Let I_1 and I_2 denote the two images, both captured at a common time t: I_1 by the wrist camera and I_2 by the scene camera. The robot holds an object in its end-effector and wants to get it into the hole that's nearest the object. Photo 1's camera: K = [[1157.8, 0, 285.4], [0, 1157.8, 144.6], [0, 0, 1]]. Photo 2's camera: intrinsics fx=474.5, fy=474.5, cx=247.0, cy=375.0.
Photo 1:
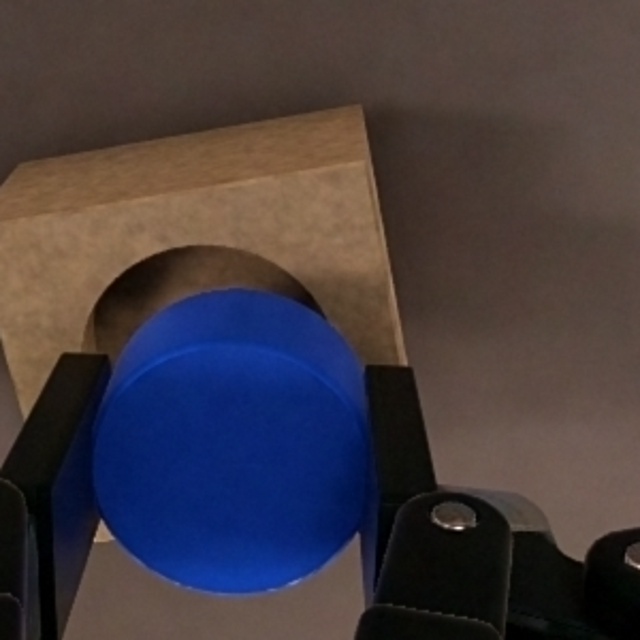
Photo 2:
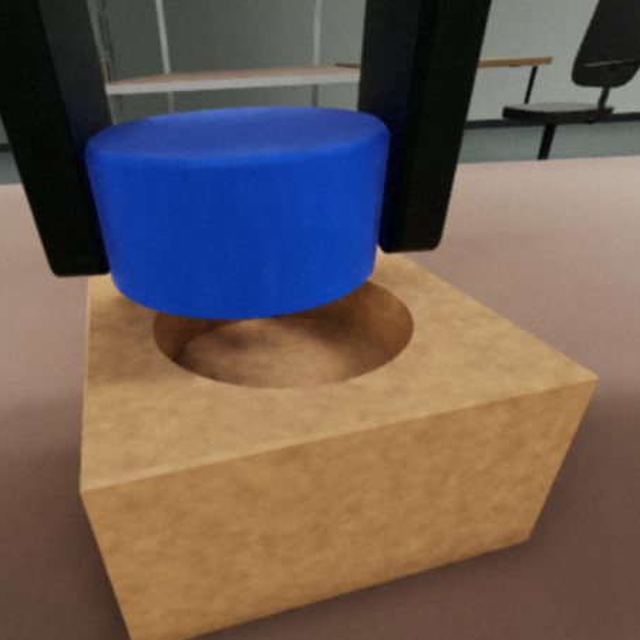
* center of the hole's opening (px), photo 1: (208, 363)
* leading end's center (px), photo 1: (239, 411)
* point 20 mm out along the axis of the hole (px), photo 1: (194, 434)
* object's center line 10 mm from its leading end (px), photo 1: (234, 446)
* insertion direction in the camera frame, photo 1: [0.03, -0.30, 0.95]
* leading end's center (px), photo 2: (242, 255)
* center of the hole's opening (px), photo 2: (280, 314)
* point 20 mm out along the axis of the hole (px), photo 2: (279, 174)
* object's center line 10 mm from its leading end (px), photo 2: (238, 184)
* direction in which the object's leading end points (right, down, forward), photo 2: [0.05, 0.81, 0.59]
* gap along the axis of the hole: 9 mm
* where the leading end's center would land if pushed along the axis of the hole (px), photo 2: (245, 308)
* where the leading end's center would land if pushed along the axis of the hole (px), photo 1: (243, 381)
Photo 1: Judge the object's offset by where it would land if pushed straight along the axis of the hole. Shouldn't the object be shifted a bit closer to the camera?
Yes
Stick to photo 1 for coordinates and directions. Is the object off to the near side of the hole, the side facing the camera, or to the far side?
far
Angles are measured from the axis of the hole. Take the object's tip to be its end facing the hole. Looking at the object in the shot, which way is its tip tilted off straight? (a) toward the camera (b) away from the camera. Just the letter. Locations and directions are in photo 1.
b
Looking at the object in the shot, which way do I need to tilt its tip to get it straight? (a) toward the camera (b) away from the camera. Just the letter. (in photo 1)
a
